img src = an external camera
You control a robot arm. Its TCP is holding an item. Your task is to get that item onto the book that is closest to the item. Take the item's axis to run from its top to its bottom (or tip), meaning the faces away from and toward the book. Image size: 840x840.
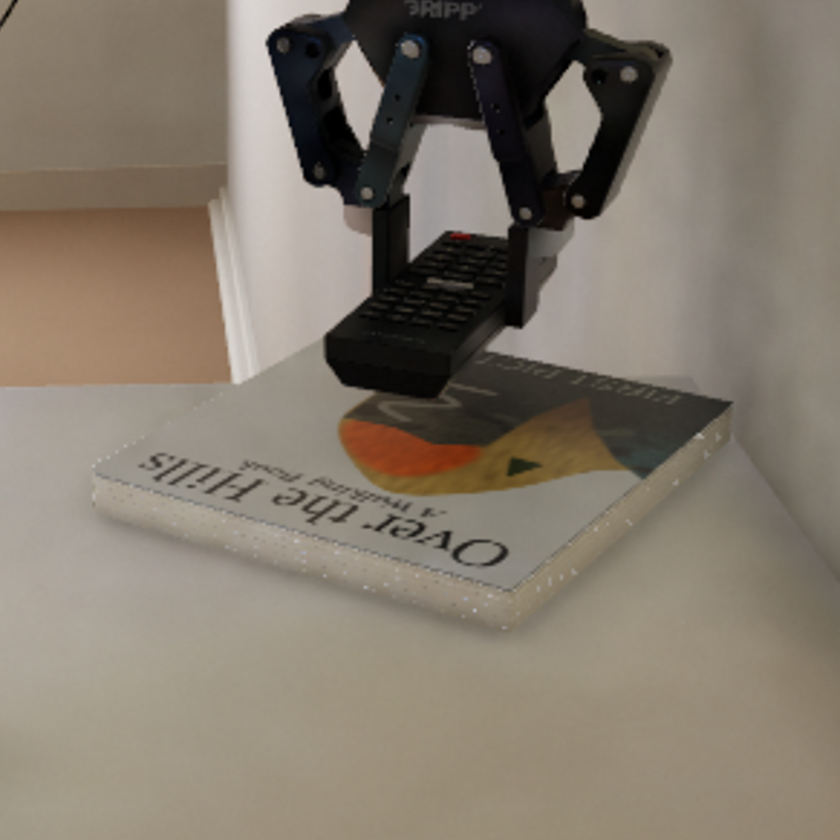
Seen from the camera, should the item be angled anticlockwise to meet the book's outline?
No

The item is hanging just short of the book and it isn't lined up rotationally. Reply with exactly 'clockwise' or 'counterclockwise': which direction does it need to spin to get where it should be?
clockwise

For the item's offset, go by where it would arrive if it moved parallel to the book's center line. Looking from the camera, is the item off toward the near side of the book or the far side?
Far side

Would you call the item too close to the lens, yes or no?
No

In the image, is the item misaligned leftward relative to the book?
No

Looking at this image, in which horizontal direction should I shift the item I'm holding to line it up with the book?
To the left.

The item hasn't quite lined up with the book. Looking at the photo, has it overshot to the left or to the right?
It has overshot to the right.
